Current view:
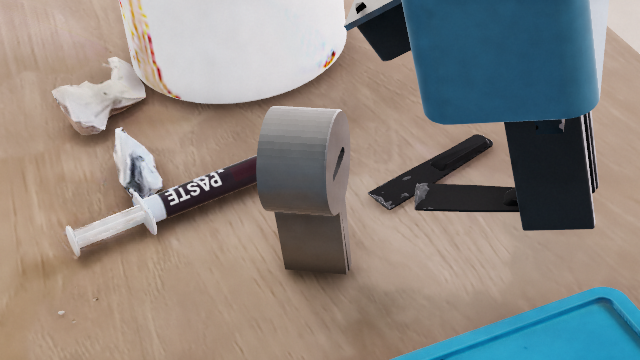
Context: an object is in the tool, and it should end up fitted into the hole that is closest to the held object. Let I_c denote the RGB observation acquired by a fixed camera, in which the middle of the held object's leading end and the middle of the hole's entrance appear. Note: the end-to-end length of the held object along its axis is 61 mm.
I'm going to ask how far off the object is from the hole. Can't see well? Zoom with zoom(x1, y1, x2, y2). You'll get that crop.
zoom(300, 100, 550, 350)
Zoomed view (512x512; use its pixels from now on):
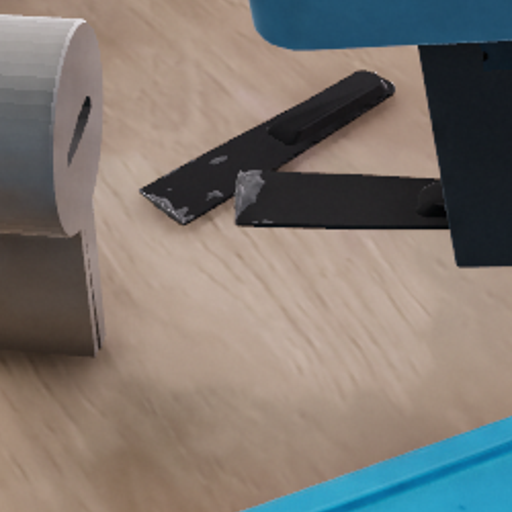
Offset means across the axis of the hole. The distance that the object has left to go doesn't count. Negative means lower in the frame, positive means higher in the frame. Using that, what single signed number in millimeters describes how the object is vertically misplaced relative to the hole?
-9.8 mm
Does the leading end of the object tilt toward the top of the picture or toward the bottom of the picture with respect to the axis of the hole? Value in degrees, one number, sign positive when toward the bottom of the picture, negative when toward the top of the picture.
3
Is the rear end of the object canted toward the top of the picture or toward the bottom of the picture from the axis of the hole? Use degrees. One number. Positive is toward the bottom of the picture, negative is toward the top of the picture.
-3
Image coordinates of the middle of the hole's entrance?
(79, 128)
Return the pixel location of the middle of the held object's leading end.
(232, 196)
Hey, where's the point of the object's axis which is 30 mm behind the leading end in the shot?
(409, 201)
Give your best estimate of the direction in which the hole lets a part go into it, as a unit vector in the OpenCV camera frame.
[-0.97, -0.07, 0.24]
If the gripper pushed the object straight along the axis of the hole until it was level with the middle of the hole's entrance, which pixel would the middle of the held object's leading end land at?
(79, 186)
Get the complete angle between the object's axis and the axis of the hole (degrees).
3°
